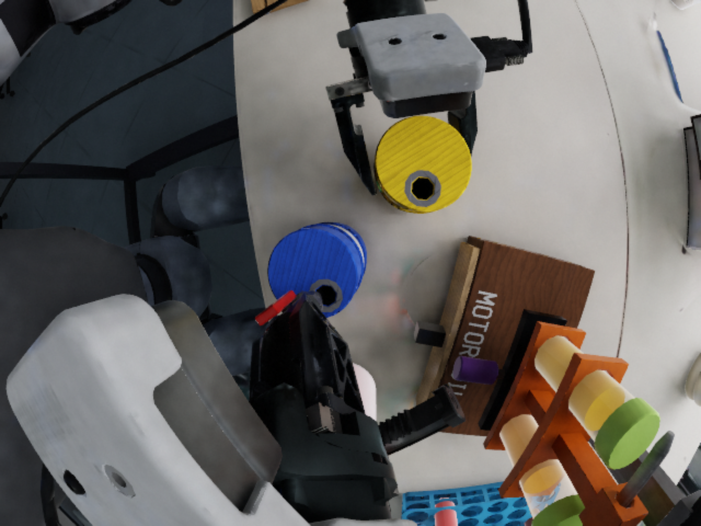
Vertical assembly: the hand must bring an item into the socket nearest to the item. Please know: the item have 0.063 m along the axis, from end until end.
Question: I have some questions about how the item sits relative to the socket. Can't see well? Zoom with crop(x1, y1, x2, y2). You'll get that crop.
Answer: crop(260, 250, 370, 360)
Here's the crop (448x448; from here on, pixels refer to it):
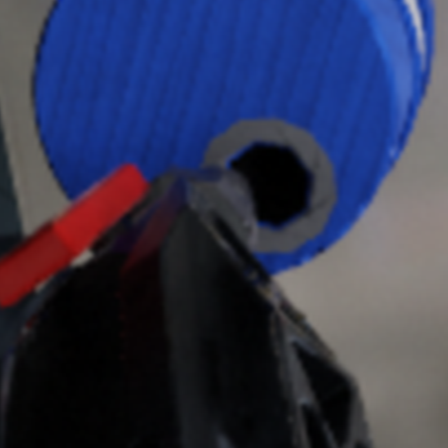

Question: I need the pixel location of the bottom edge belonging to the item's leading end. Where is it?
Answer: [224, 227]

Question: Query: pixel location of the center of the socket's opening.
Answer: [266, 186]

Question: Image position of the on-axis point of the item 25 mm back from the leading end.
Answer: [180, 245]

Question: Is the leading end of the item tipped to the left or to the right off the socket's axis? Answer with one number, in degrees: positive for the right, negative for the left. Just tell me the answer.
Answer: 1

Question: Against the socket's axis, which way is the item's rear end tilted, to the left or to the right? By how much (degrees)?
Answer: 1° left

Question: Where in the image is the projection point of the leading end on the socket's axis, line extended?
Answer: [265, 188]

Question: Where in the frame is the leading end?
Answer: [223, 196]

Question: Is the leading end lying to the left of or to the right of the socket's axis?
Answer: left

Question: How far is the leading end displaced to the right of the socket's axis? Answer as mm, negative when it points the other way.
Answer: -6.9

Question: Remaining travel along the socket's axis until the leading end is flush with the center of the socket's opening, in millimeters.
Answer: 1.0 mm

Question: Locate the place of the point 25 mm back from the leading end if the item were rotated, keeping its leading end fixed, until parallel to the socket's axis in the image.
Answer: [182, 246]

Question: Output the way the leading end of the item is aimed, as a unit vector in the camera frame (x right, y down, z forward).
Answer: [0.13, -0.17, 0.98]

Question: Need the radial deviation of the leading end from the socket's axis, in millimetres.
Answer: 7.1
